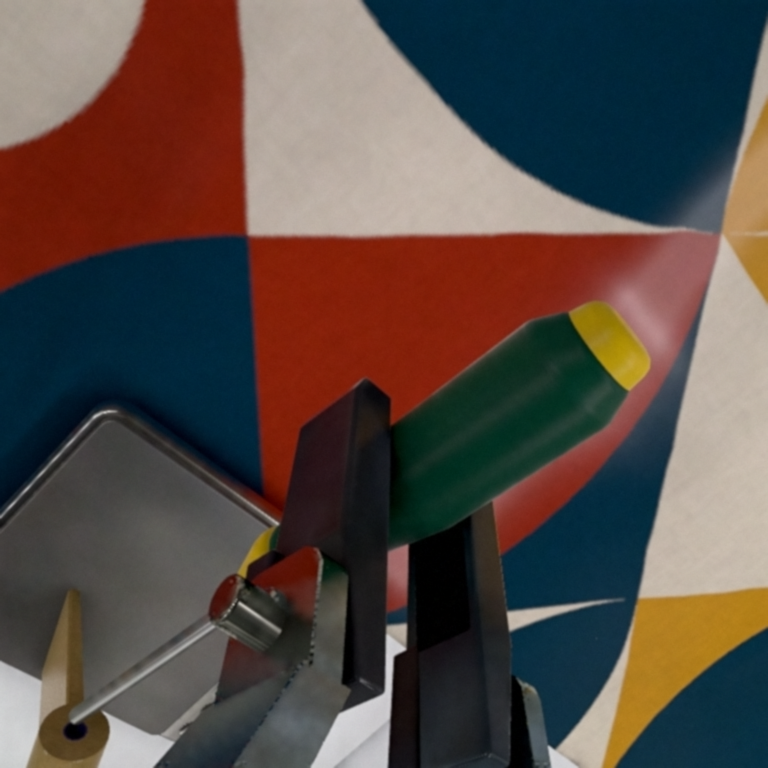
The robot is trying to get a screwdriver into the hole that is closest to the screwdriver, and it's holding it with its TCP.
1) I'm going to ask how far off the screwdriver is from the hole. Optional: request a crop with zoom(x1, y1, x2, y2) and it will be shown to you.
zoom(0, 588, 180, 768)
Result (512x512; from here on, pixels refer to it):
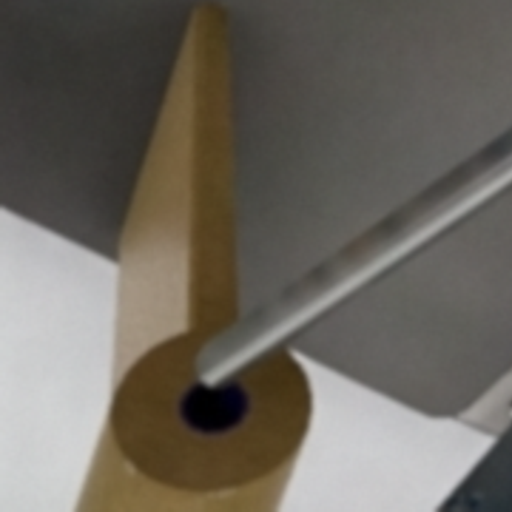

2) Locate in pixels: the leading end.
(214, 367)

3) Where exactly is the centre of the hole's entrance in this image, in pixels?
(214, 405)

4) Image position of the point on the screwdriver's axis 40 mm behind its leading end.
(458, 196)

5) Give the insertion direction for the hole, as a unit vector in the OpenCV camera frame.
[-0.39, 0.87, 0.29]

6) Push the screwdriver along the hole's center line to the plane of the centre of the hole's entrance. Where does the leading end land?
(197, 413)

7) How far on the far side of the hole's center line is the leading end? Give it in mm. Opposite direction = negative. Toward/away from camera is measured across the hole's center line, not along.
-1.1

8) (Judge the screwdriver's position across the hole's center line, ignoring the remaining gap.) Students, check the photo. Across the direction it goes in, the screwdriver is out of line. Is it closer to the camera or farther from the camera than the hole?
Closer

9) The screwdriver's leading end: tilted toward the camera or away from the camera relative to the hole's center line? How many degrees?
away, 16 deg

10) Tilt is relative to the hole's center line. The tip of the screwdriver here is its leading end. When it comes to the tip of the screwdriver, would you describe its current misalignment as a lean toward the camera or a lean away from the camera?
Away

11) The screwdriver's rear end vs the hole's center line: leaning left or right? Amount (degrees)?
right, 21 deg

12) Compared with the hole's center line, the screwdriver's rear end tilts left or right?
right
